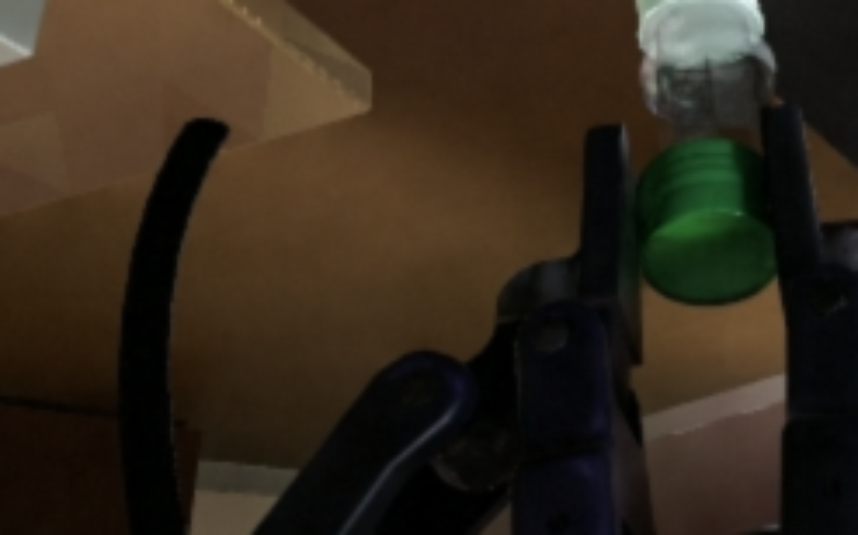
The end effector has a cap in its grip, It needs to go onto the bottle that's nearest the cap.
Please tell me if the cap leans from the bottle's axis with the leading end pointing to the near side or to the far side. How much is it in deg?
Far side, 17 deg
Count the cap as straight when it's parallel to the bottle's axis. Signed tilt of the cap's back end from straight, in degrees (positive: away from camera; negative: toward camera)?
-17°
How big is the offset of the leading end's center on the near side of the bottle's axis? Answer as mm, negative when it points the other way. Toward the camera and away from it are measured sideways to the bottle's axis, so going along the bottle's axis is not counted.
0
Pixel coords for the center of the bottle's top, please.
(719, 152)
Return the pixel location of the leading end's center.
(707, 188)
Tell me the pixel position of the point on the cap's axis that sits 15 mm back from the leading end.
(711, 252)
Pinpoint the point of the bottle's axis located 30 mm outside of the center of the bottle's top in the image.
(741, 306)
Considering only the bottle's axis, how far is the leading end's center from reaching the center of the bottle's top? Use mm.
7 mm
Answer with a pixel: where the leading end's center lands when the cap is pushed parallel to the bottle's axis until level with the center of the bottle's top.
(703, 155)
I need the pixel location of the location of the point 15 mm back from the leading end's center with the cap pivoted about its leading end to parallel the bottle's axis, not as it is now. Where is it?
(717, 265)
